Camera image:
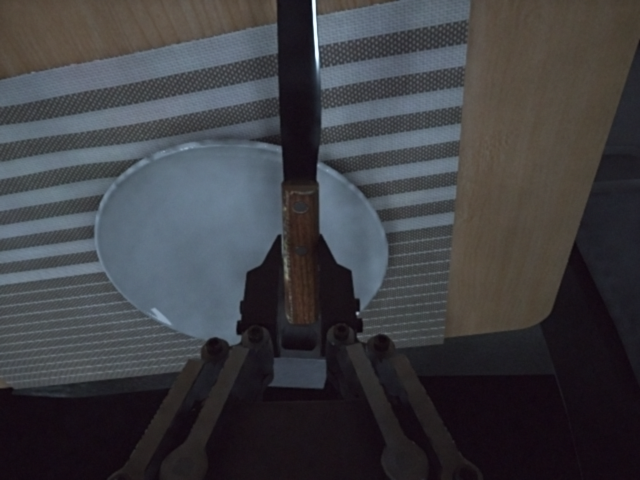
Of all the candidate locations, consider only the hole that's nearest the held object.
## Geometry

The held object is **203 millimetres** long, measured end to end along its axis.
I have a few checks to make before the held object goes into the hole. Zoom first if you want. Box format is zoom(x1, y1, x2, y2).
zoom(210, 210, 390, 390)
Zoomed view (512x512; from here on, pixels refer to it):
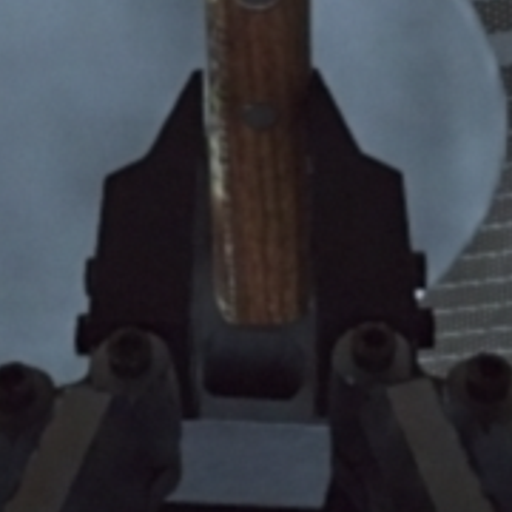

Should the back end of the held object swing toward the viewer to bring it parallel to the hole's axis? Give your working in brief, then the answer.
Leading end at x=264, y=302
50 mm back along its center line: x=261, y=143
If it were straight, that would be at x=295, y=129
The difference has a component of 17.9 px toward the viewer
At about 4.1 px/mm, that's 17.9 / 4.1 = 4.4 mm
Its back end leans asin(4.4 / 50) = 5° that way, so its leading end points away from the viewer
Final answer: no

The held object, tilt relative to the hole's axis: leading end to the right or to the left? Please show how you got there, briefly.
Leading end at x=264, y=302
50 mm back along its center line: x=261, y=143
If it were straight, that would be at x=295, y=129
The difference has a component of 30.9 px to the left
At about 5.8 px/mm, that's 30.9 / 5.8 = 5.3 mm
Its back end leans asin(5.3 / 50) = 6° that way, so its leading end points to the right
Final answer: right

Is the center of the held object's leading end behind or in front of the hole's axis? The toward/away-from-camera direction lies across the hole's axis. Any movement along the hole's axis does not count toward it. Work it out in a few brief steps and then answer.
Leading end at x=264, y=302, hole at x=251, y=364
Gap along the axis ≈ 27.2 mm
Pushed straight in, it lands at x=250, y=378
Its miss has a component of 13.1 px toward the viewer
Scale that way ≈ 3.91 px/mm
Offset = 13.1 / 3.91 = 3.4 mm
Final answer: in front
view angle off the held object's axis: 33°
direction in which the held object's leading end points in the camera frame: [-0.02, 0.68, 0.73]
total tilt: 8°
